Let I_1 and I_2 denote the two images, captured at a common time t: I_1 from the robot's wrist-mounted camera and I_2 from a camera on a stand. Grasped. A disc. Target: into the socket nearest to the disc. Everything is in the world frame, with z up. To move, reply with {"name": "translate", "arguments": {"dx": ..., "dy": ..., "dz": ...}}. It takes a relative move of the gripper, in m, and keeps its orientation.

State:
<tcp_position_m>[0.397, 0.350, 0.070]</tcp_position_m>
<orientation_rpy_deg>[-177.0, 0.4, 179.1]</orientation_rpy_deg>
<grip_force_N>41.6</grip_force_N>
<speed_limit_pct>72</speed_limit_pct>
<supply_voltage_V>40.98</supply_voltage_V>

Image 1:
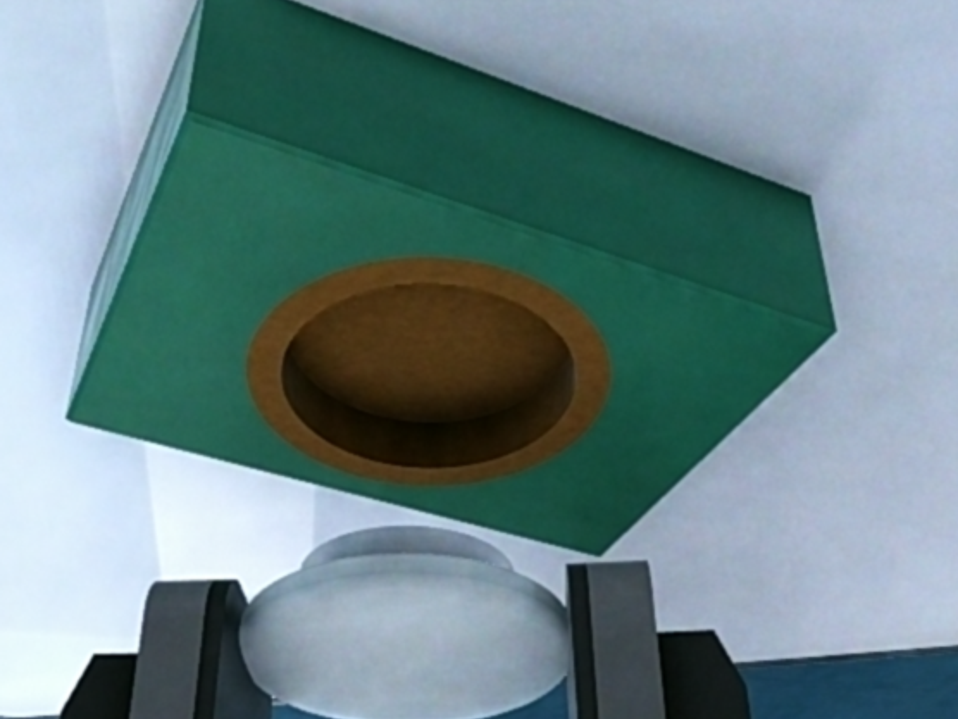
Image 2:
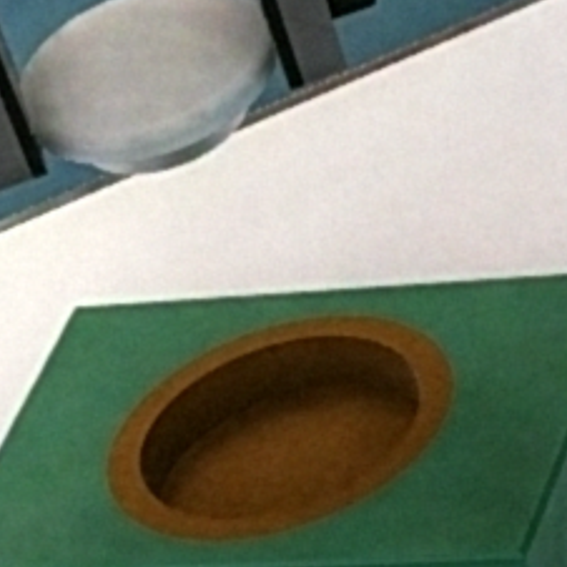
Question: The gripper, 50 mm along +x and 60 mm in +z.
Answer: {"name": "translate", "arguments": {"dx": 0.050, "dy": 0.000, "dz": 0.060}}
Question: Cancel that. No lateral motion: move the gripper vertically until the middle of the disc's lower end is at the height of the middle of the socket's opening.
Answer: {"name": "translate", "arguments": {"dx": 0.000, "dy": 0.000, "dz": -0.033}}
